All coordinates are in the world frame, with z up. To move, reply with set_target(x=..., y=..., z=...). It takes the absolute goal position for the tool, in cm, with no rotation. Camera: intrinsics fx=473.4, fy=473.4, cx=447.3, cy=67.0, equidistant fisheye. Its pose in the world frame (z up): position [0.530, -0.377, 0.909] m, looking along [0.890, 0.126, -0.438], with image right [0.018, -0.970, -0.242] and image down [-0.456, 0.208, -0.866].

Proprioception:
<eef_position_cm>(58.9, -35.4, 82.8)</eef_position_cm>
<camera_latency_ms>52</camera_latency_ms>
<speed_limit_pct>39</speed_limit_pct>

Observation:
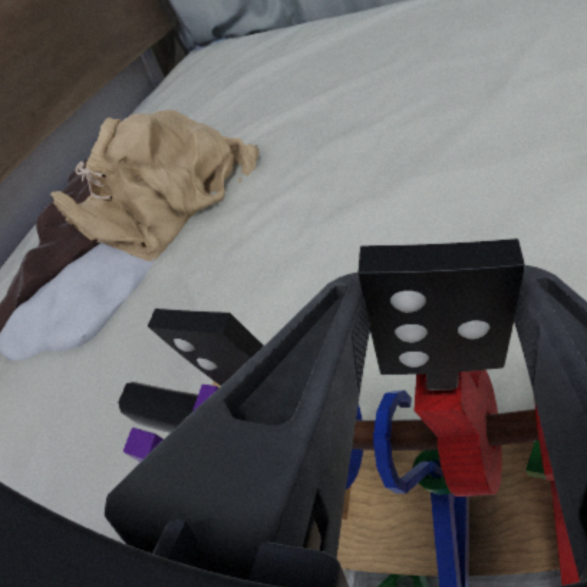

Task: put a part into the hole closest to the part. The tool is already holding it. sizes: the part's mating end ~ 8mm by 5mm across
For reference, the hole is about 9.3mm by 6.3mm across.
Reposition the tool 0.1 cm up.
set_target(x=58.9, y=-35.4, z=82.9)
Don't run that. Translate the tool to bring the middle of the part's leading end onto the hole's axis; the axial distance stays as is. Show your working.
Now at (58.9, -35.4, 82.8)
Move by (0.6, 0.4, 0.0)
x: 58.9 + 0.6 = 59.5
y: -35.4 + 0.4 = -35.0
z: 82.8 + 0.0 = 82.8
So: set_target(x=59.5, y=-35.0, z=82.8)
